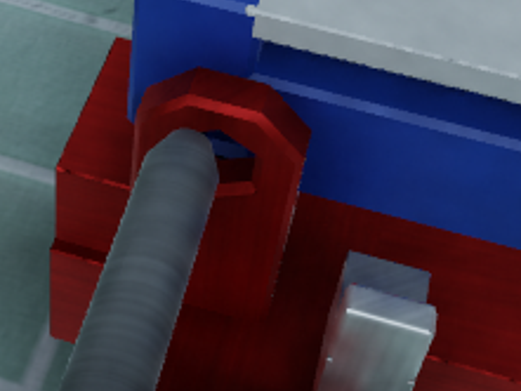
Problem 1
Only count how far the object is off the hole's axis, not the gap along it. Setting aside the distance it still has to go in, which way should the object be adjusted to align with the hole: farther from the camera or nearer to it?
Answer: Farther
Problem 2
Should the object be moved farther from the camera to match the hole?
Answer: Yes
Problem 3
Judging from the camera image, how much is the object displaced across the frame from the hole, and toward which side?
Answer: 3.2 mm toward the left
